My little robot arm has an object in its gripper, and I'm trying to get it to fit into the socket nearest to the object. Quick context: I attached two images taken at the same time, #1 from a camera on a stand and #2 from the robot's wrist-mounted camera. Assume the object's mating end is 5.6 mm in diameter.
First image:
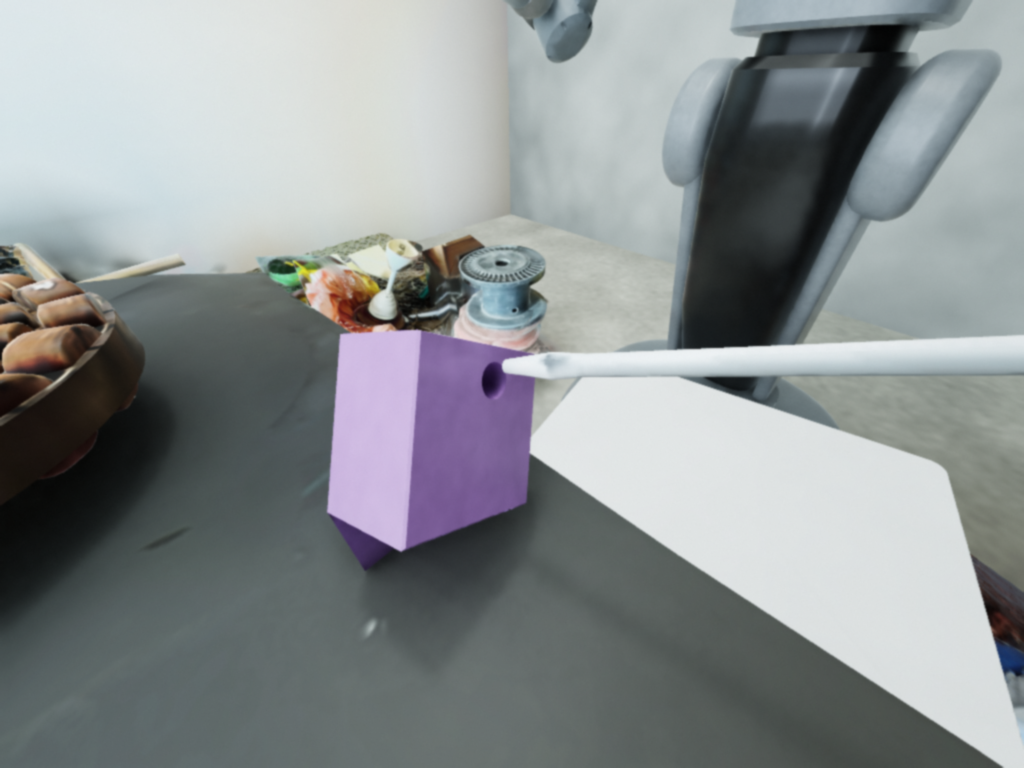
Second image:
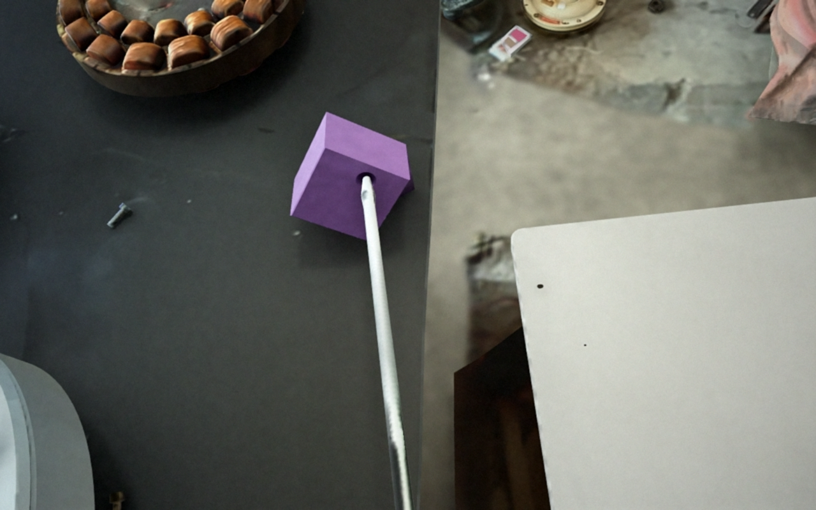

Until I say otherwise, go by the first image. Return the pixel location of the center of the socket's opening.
x=494, y=380

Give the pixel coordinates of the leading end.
x=506, y=366

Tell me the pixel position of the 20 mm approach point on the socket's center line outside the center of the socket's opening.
x=573, y=385

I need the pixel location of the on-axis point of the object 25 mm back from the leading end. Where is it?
x=619, y=363

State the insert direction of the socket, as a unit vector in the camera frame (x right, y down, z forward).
[-0.80, -0.05, 0.60]

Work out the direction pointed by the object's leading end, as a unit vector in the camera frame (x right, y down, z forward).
[-0.82, 0.00, 0.57]

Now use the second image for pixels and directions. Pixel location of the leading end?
x=366, y=179

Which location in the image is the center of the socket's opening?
x=366, y=180

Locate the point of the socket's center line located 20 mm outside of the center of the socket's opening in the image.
x=366, y=210

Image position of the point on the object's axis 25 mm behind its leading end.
x=371, y=216

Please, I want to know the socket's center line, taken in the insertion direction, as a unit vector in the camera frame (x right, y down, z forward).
[-0.07, -0.70, 0.71]

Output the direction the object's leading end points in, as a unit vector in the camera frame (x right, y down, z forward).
[-0.12, -0.67, 0.73]

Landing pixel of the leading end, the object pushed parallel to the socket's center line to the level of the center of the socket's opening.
x=366, y=173

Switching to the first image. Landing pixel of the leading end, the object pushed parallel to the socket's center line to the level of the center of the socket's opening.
x=491, y=365

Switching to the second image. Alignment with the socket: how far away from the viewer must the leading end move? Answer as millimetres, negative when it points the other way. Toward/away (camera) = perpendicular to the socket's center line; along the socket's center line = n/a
3.5

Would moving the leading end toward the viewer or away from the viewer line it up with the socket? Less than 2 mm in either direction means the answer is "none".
away

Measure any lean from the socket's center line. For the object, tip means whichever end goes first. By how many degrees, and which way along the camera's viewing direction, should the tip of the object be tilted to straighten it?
2° toward the camera

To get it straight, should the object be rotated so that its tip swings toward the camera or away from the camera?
Toward the camera

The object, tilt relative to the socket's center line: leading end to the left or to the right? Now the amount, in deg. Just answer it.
3 degrees left

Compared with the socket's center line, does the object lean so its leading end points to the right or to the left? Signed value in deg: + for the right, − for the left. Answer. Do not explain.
-3

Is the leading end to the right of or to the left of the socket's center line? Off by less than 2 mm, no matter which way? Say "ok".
ok

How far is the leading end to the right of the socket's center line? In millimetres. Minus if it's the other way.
0.3
